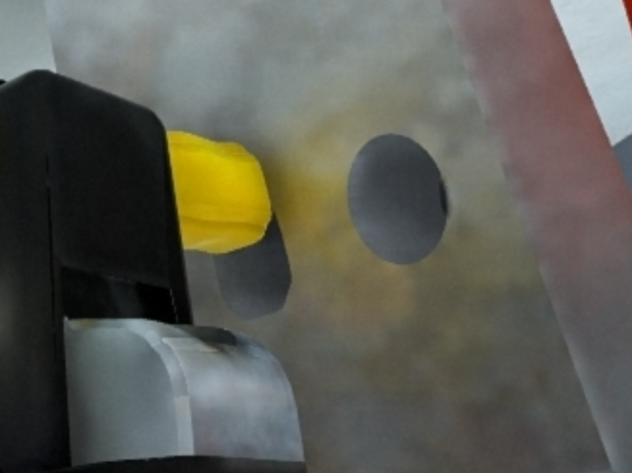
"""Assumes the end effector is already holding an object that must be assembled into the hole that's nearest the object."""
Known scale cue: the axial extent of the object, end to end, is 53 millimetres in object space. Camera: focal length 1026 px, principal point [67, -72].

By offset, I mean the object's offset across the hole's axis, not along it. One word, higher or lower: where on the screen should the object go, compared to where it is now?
lower

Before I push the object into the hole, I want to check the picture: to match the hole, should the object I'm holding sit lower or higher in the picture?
lower

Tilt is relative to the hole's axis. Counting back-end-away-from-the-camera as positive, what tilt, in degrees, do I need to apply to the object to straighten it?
15 degrees

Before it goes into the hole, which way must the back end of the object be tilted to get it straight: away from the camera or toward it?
The back end must be tilted 15° away from the camera.

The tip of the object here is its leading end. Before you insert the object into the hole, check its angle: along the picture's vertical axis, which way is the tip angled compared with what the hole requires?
Down

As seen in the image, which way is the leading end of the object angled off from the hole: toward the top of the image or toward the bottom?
bottom
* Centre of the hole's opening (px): [248, 255]
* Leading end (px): [236, 199]
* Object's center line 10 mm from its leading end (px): [191, 193]
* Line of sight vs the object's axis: 35 degrees
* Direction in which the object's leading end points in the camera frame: [0.69, 0.26, 0.68]
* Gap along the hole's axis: 1.8 mm
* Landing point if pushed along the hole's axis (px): [246, 198]
